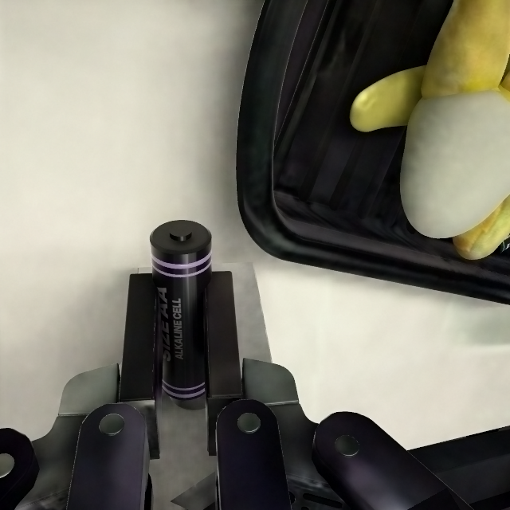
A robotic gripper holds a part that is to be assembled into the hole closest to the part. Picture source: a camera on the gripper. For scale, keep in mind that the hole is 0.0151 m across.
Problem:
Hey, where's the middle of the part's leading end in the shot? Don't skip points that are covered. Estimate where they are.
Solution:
(186, 381)
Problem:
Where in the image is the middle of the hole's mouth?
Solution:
(194, 387)
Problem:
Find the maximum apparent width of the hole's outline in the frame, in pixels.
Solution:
54 px
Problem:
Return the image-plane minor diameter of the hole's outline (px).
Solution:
44 px
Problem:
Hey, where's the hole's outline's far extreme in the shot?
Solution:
(193, 365)
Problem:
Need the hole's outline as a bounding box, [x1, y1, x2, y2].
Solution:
[167, 365, 221, 410]
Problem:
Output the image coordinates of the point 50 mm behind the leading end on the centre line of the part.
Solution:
(180, 231)
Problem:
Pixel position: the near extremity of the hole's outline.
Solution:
(195, 410)
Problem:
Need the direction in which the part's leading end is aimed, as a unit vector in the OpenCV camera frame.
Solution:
[-0.04, 0.81, 0.58]
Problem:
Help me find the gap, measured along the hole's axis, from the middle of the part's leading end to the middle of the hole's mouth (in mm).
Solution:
2.6 mm
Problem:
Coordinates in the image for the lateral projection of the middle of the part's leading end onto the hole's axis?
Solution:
(194, 381)
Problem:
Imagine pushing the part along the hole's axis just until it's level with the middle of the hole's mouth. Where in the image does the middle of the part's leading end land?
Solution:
(186, 387)
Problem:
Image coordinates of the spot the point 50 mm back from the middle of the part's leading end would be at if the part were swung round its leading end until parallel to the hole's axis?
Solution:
(180, 245)
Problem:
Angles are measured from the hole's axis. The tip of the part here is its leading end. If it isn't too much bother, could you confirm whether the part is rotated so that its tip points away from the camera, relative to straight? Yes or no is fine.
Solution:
No
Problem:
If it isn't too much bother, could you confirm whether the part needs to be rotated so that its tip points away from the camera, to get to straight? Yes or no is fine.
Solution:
Yes
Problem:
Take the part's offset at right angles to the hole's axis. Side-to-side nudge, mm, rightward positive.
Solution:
2.2 mm
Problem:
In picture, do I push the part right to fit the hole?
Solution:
Yes
